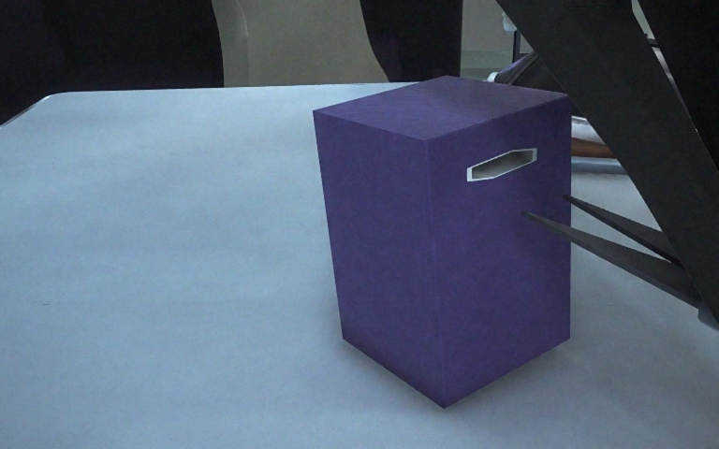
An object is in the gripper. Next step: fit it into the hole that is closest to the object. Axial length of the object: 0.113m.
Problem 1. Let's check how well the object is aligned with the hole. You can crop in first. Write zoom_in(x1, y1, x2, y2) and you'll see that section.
zoom_in(429, 70, 719, 360)
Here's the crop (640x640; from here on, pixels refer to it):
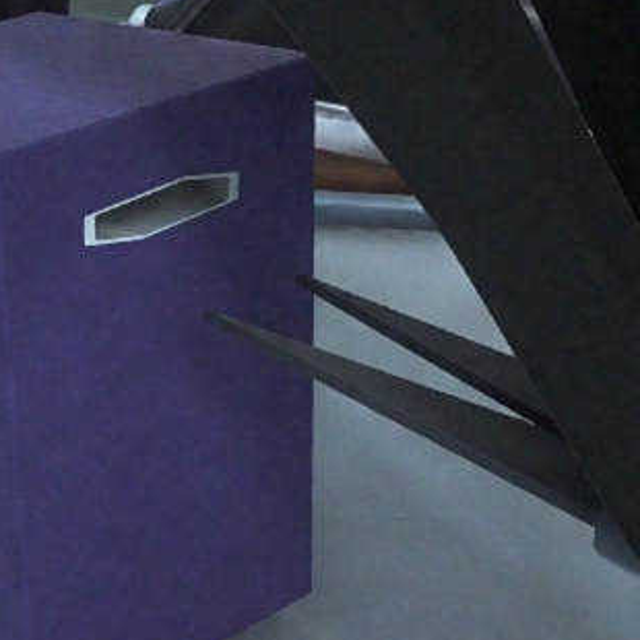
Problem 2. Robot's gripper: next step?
Tilt the object's tail end 6° toward the top of the picture and 3° toward the viewer, pivoting on its leading end. Shift the object 5.6 mm toward the top of the picture and 8.9 mm toward the viewer. Then slide it straight in.
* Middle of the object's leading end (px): (251, 295)
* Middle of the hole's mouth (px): (163, 207)
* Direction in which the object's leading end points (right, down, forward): [-0.58, -0.37, 0.73]
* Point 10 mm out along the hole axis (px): (244, 229)
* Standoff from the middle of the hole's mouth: 5.9 mm
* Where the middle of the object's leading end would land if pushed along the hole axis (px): (205, 281)
